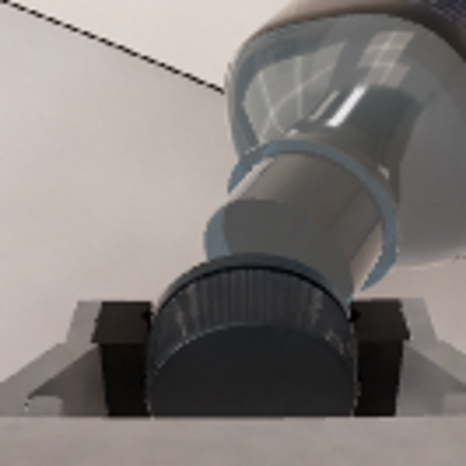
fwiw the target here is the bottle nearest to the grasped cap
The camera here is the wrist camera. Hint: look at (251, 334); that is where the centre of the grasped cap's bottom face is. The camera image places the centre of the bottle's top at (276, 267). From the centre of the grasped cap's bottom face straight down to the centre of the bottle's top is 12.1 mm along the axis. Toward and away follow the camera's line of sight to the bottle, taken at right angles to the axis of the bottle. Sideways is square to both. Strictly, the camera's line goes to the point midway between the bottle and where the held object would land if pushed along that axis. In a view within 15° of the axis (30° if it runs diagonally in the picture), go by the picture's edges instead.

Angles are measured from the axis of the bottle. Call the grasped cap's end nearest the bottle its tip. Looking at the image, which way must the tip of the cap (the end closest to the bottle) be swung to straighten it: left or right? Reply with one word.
right
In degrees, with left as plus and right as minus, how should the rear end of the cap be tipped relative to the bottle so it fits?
+22°
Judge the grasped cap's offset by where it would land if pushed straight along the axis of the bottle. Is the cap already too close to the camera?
No
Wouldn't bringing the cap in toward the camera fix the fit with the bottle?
Yes
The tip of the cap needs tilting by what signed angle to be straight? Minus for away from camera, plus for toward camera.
+16°
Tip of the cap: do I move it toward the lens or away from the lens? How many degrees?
Toward the lens, 16°
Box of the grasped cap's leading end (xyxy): [150, 253, 351, 405]
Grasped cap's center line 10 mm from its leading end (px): (251, 370)
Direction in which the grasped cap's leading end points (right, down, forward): [0.00, -0.63, 0.77]
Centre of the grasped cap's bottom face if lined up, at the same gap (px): (248, 306)
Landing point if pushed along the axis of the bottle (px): (278, 296)
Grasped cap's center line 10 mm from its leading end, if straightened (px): (227, 369)
